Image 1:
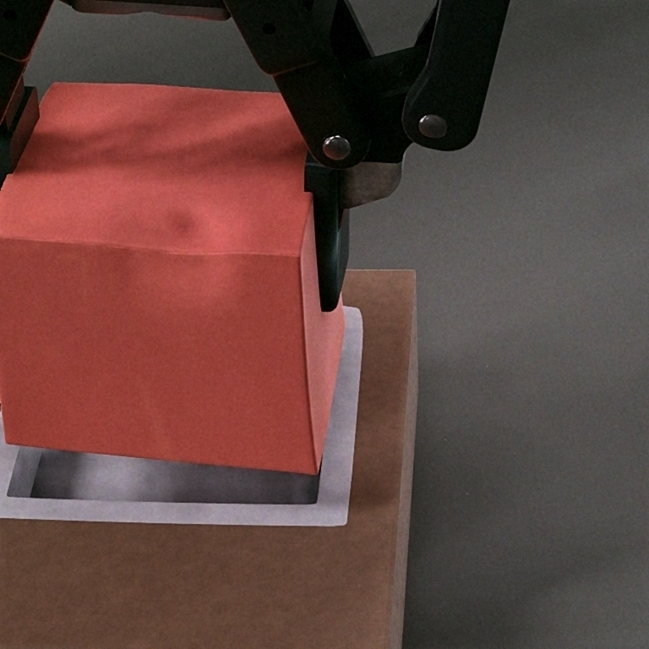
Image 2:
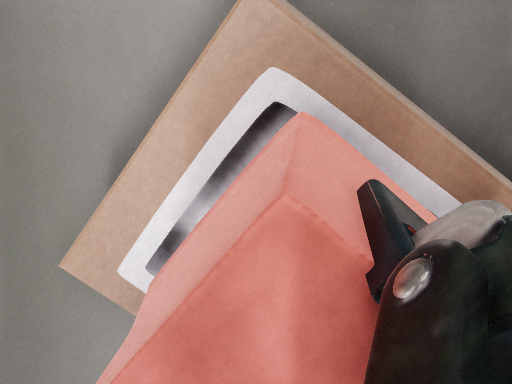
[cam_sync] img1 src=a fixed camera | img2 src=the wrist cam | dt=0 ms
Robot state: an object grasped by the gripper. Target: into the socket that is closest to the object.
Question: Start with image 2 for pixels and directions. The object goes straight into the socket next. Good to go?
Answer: Not yet. Swing the object's rear end 4.6° farther from the camera, pivoting on its leading end. Twist it 2.5° counterclockwise, as seen from its rear end. Move the object 4.8 mm left. Then slide it straight in.

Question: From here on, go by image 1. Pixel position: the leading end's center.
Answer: [186, 375]

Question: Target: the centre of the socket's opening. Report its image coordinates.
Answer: [179, 405]

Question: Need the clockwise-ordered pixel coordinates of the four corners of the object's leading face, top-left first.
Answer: [68, 285], [351, 308], [318, 478], [3, 450]

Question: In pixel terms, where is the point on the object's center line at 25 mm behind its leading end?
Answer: [182, 280]

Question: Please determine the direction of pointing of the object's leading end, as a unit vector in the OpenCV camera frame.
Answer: [-0.01, 0.81, 0.58]

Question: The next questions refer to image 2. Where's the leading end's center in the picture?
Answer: [307, 272]

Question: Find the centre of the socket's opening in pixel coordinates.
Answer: [291, 251]

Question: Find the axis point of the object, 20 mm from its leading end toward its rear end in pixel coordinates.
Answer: [306, 312]

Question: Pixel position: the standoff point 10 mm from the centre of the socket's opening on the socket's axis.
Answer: [289, 269]

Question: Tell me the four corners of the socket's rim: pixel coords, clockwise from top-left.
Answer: [274, 91], [457, 232], [303, 378], [139, 268]

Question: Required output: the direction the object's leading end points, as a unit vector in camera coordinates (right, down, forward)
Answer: [0.11, -0.29, 0.95]

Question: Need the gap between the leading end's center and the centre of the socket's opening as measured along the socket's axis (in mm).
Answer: 11.7

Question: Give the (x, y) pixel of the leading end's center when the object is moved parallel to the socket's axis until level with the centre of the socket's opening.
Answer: [308, 251]

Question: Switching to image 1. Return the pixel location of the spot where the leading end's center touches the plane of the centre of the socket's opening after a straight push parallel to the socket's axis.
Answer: [190, 416]

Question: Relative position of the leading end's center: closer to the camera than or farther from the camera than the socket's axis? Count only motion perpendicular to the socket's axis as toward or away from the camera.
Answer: closer
